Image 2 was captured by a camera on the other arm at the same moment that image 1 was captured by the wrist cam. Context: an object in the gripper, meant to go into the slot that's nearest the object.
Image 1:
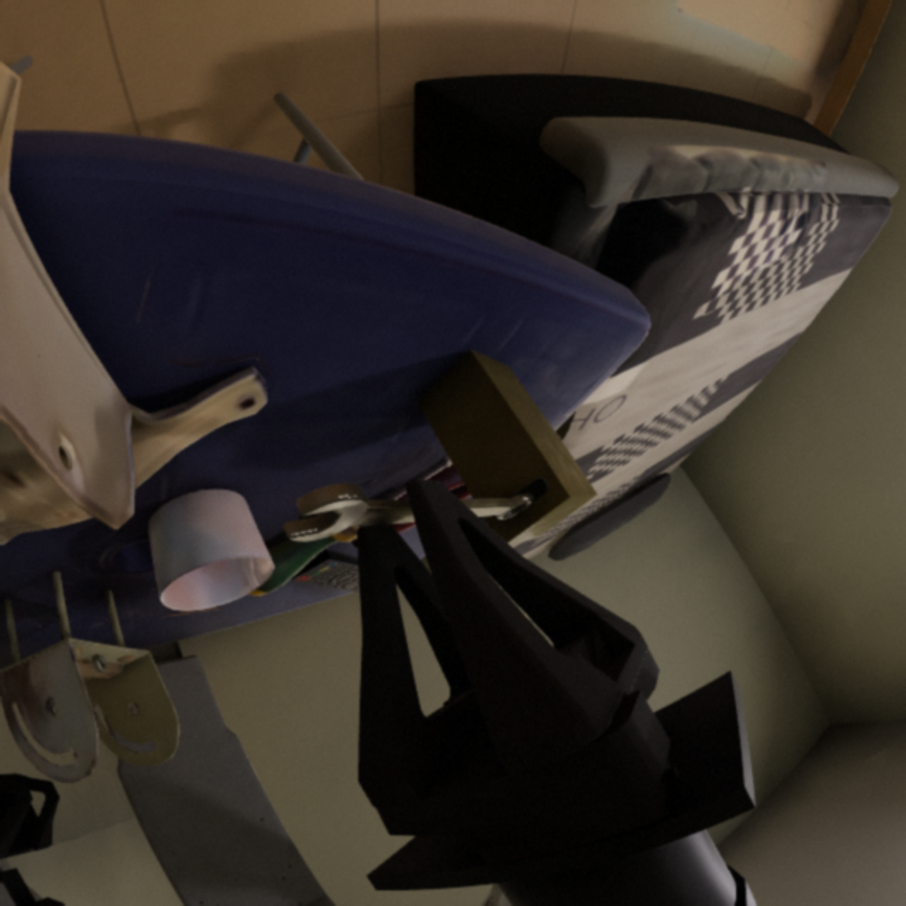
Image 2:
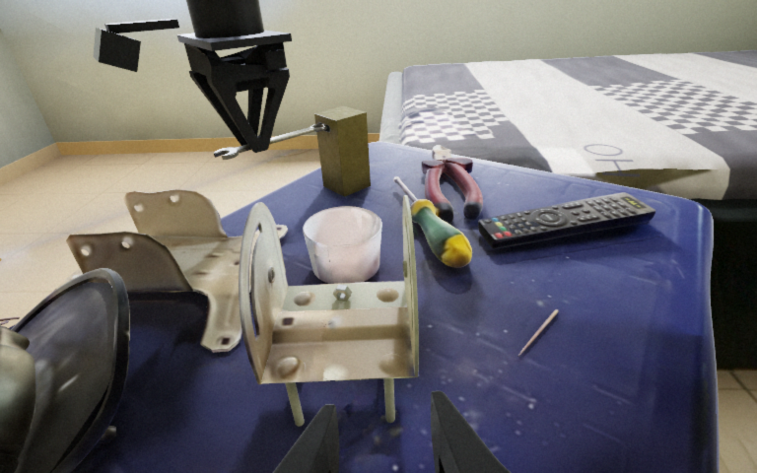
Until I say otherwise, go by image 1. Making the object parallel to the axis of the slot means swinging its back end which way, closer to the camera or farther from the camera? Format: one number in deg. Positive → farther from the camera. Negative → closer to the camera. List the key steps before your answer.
Leading end at x=523, y=505
50 mm back along its center line: x=463, y=509
If it were straight, that would be at x=461, y=511
The difference has a component of 2.0 px closer to the camera
At about 2.34 px/mm, that's 2.0 / 2.34 = 0.9 mm
Its back end leans asin(0.9 / 50) = 1° that way, so its leading end points farther from the camera
So: 1

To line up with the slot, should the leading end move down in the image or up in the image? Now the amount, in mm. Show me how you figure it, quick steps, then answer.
Leading end at x=523, y=505, slot at x=526, y=496
Gap along the axis ≈ 0.6 mm
Pushed straight in, it lands at x=524, y=505
Its miss has a component of 9.3 px down in the image
Scale that way ≈ 2.22 px/mm
Offset = 9.3 / 2.22 = 4.2 mm
So: Up, 4.2 mm

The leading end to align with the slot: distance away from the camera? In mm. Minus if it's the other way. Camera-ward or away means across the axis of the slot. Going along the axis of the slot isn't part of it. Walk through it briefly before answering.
Image 1: leading end at x=523, y=505, slot at x=526, y=496
Image 2: leading end at x=325, y=125, slot at x=324, y=127
Let g be the gap along the axis, d the offset away from image 1's camera, and s the offset downward in image 1
s ≈ 4.2 mm
In image 1 it looks 1.7 mm out along the axis: 0.43 g + 0.9 d - 0.02 s = 1.7
In image 2 it looks -1.7 mm out along the axis: 0.85 g - 0.34 d - 0.4 s = -1.7
Solving: g = 0.6 mm, d = 1.7 mm
So: -1.7
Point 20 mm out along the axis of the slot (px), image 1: x=505, y=497
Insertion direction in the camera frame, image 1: [0.57, 0.06, 0.82]
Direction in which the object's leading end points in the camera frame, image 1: [0.56, 0.07, 0.83]
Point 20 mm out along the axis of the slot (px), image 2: x=309, y=131
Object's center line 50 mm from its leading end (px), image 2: x=285, y=136
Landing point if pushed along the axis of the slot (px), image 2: x=325, y=125

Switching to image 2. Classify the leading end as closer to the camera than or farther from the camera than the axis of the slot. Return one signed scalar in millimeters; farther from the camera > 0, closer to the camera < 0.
-4.3

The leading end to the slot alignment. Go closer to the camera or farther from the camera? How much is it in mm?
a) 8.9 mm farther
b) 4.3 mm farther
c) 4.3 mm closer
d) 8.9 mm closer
b
